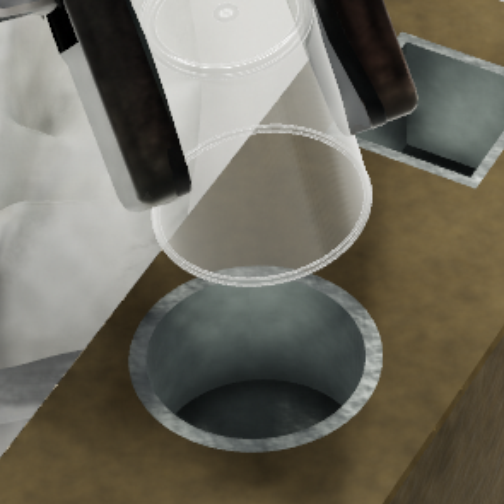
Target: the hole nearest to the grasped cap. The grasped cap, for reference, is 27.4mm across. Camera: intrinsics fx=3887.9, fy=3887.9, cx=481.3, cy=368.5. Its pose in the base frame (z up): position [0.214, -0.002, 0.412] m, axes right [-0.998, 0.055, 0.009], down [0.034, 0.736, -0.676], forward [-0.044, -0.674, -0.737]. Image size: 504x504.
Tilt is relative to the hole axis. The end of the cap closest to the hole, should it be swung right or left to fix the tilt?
It should be swung left.
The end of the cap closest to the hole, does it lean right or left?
It leans right.
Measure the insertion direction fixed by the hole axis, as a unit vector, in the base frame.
[0.00, 0.00, -1.00]
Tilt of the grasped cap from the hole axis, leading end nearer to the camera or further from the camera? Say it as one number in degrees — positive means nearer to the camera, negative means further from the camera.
0
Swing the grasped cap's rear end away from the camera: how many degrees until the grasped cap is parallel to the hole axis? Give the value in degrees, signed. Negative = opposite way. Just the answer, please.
0
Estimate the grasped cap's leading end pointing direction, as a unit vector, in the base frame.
[-0.10, -0.01, -1.00]
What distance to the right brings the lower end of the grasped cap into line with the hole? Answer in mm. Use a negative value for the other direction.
-1.7
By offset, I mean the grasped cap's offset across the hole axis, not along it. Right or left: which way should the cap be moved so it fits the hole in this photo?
left
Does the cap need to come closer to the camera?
No.
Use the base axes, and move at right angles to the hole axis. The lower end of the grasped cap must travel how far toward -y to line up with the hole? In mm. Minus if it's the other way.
2.4
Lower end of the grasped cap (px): (262, 206)
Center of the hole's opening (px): (255, 356)
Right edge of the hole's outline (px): (365, 351)
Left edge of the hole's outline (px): (145, 362)
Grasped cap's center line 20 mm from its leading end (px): (240, 90)
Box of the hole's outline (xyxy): [145, 278, 365, 438]
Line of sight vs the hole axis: 43 degrees
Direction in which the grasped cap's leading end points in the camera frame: [0.09, 0.67, 0.74]
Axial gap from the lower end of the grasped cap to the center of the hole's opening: 29.9 mm
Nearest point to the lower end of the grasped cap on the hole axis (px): (247, 193)
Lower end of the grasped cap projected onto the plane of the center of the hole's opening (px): (269, 369)
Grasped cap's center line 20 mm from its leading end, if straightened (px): (256, 88)
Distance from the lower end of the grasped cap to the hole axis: 2.9 mm
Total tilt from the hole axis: 6 degrees
